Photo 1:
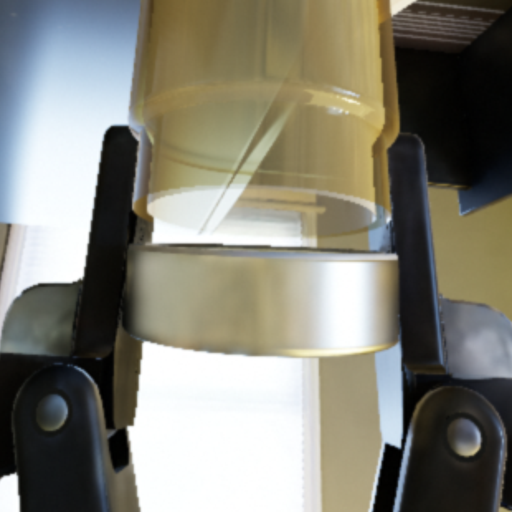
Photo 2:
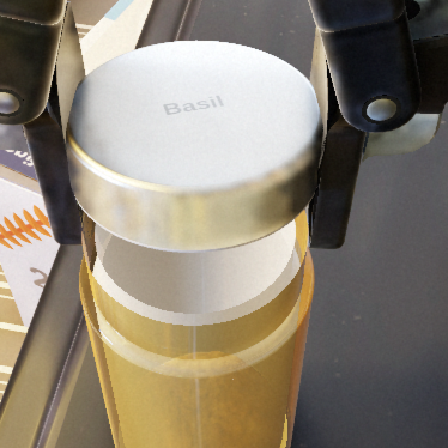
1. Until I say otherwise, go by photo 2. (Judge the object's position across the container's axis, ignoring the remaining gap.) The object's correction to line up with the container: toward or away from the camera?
Toward
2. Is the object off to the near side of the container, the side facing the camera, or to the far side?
far
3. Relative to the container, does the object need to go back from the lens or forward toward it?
Forward toward the lens, 11.4 mm.
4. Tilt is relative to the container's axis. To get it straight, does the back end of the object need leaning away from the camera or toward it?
Toward the camera
